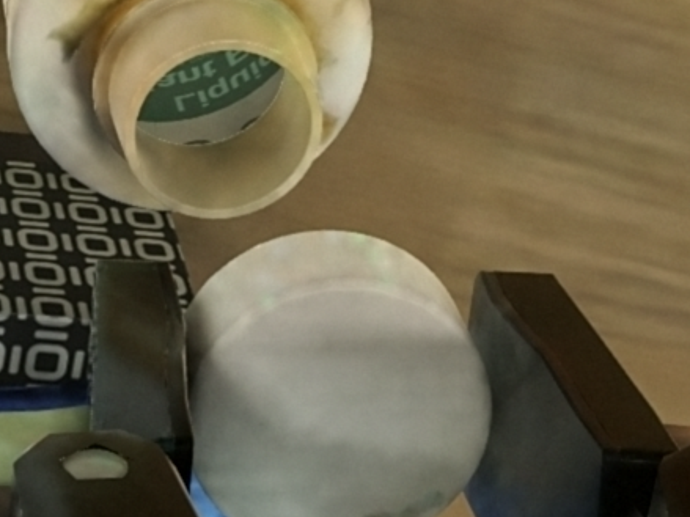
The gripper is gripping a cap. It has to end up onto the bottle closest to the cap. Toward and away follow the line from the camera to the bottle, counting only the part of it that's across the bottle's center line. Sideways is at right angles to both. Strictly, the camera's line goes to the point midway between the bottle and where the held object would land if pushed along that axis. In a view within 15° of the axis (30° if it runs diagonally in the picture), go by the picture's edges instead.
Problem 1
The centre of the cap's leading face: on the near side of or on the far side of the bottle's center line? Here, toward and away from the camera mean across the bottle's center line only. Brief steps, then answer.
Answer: Leading end at [317, 367], bottle at [223, 132]
Gap along the axis ≈ 33.1 mm
Pushed straight on, it lands at [251, 194]
Its miss has a component of 68.0 px to the far side
Scale that way ≈ 8.14 px/mm
Offset = 68.0 / 8.14 = 8.4 mm
Answer: Far side

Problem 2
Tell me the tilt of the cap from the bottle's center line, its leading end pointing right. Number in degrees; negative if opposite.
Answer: 0

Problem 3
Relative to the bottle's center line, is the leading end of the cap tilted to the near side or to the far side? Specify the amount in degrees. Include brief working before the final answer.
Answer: Leading end at [317, 367]
10 mm back along its center line: [335, 418]
If it were straight, that would be at [341, 432]
The difference has a component of 14.1 px to the near side
At about 9.22 px/mm, that's 14.1 / 9.22 = 1.5 mm
Its back end leans asin(1.5 / 10) = 9° that way, so its leading end points to the far side
Answer: Far side, 9°

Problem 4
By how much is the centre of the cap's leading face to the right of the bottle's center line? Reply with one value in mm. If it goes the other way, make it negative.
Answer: +0.5

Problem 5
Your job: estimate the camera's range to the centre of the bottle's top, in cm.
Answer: 19.5 cm

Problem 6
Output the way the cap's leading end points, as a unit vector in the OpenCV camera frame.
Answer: [-0.02, -0.32, 0.95]

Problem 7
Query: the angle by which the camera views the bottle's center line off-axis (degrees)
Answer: 29°

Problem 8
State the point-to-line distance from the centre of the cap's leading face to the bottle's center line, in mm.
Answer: 8.4 mm
